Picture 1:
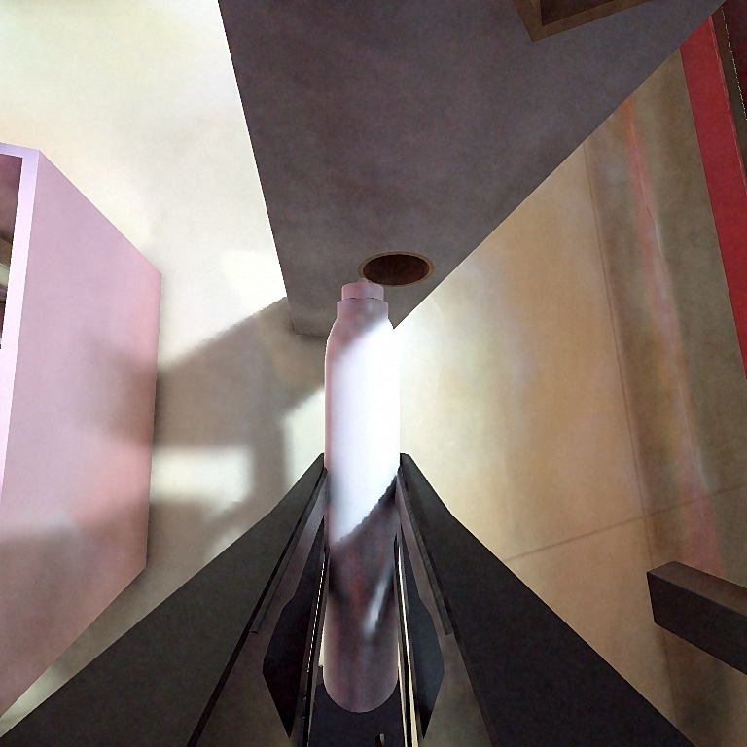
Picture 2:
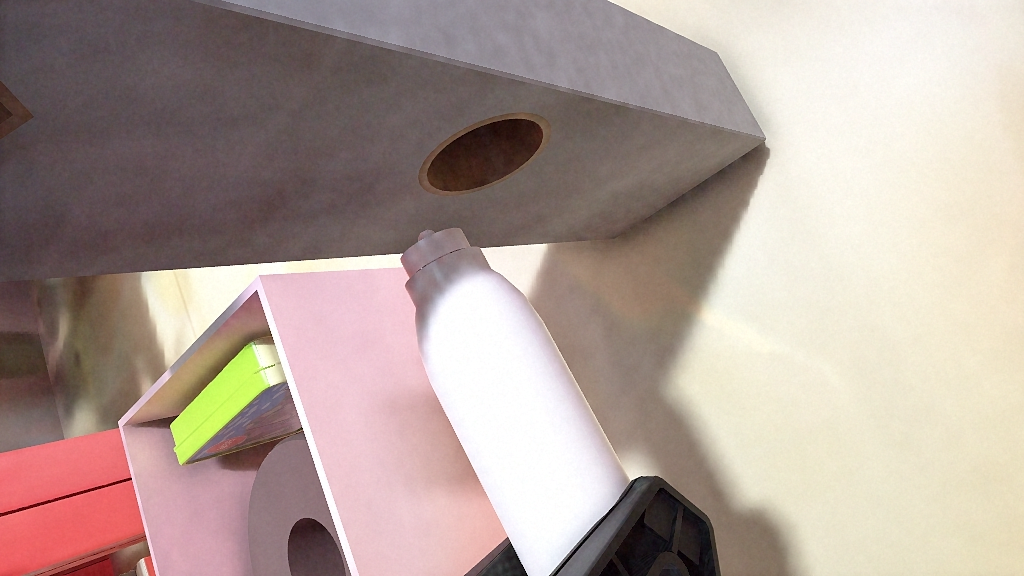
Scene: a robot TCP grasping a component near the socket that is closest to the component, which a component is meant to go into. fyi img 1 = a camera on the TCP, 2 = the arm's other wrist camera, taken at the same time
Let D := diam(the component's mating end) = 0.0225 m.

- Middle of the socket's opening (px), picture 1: x=395, y=271
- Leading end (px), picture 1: x=362, y=278
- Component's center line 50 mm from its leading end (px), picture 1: x=362, y=440
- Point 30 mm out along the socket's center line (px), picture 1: x=396, y=355
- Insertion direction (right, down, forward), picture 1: [0.00, -0.99, 0.12]
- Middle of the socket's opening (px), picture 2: x=485, y=157
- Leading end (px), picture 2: x=423, y=231
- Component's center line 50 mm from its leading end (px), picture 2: x=553, y=476
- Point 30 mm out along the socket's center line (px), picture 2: x=549, y=302
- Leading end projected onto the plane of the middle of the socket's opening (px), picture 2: x=409, y=194
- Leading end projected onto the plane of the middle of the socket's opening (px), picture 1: x=363, y=253

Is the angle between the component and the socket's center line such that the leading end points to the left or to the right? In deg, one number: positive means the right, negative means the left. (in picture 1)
1

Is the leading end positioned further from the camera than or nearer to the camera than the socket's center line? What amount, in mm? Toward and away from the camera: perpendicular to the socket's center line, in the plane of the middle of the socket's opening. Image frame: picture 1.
Nearer, 12.1 mm

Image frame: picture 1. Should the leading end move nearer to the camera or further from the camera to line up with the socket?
Further

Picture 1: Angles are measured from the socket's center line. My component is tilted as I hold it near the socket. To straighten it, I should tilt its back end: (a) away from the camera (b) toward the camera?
b

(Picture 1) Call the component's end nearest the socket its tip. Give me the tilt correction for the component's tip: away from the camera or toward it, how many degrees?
Away from the camera, 7°

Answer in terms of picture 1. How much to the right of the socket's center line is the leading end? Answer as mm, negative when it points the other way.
-10.7

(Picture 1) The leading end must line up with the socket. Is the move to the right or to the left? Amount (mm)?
Right, 10.7 mm

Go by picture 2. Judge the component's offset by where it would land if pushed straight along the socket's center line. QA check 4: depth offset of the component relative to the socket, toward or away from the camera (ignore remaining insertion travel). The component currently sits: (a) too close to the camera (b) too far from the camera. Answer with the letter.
b

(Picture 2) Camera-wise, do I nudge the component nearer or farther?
nearer
